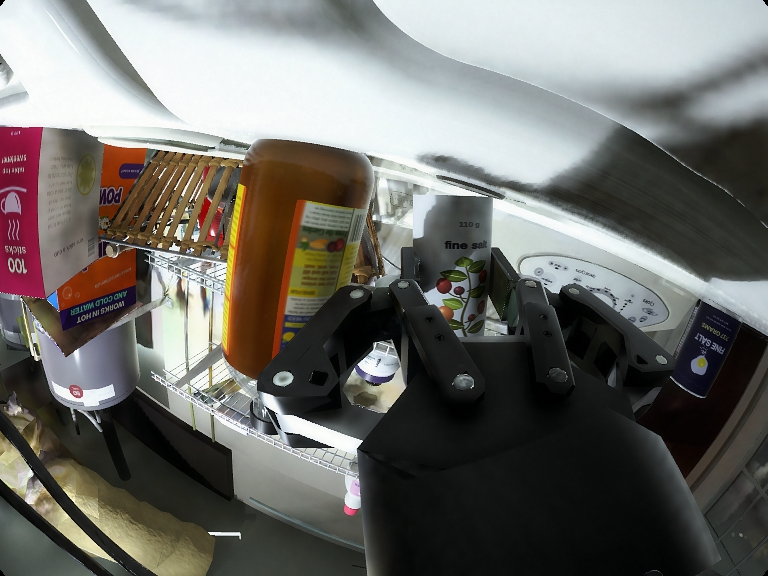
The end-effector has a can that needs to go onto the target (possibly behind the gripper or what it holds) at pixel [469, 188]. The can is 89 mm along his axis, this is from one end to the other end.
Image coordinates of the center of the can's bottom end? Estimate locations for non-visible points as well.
(453, 195)
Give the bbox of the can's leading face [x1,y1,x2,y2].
[412, 194, 493, 197]
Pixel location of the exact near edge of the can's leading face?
(452, 195)
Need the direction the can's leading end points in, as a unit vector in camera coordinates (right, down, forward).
[-0.01, -0.96, -0.28]
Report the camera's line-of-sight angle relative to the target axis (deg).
87°
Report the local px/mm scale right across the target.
1.8
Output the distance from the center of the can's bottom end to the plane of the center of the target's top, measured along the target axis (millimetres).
7 mm
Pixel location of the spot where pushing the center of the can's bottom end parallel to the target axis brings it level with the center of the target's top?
(456, 182)
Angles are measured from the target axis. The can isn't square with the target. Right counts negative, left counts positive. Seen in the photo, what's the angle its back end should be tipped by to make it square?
16°
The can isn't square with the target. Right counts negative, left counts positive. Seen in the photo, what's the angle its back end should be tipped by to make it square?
16°
